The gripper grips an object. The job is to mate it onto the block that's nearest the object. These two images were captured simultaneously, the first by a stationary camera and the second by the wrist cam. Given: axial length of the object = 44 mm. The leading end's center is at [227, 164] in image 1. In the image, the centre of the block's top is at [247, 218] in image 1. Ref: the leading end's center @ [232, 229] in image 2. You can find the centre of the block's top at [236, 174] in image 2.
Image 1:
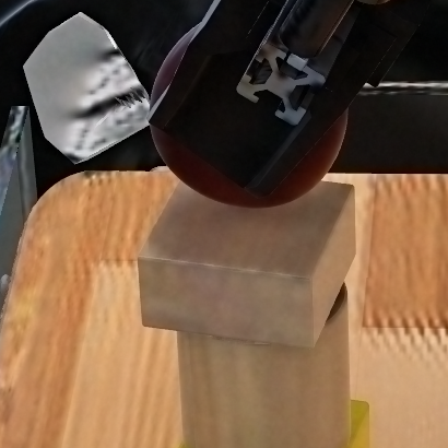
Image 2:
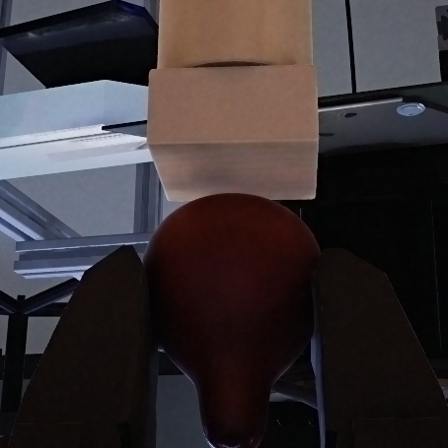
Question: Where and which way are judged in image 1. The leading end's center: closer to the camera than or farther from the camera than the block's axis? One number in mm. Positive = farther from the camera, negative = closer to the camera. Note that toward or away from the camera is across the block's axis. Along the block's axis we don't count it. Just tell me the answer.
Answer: 1.9
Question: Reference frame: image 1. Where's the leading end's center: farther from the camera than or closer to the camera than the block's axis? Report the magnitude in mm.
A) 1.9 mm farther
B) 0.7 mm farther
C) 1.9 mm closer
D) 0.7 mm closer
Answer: A
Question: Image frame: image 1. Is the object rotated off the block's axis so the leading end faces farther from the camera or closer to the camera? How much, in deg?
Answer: Farther, 8°
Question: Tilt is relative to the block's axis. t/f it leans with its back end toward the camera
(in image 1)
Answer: true
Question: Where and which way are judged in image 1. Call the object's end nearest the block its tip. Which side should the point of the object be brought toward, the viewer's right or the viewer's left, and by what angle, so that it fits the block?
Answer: The viewer's right, 19°
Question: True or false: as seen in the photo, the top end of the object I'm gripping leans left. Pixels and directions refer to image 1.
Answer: False
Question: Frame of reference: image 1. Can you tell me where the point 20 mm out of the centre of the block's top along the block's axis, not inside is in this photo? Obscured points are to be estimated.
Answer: [242, 115]
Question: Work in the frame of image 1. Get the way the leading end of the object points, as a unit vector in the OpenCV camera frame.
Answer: [-0.30, 0.72, 0.63]
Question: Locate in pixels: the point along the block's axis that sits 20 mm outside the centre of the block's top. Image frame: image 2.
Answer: [235, 280]
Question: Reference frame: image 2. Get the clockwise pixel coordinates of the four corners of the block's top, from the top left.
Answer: [144, 144], [320, 140], [316, 200], [165, 202]
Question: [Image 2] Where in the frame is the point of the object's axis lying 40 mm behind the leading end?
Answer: [234, 431]
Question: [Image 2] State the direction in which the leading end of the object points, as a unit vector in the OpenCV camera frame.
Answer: [0.03, -0.74, 0.67]
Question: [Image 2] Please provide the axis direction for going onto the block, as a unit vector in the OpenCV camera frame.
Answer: [0.02, -0.93, 0.37]
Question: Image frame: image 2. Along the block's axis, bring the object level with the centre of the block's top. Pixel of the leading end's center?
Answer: [232, 180]
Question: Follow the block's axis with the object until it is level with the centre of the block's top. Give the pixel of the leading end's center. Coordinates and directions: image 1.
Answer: [229, 212]
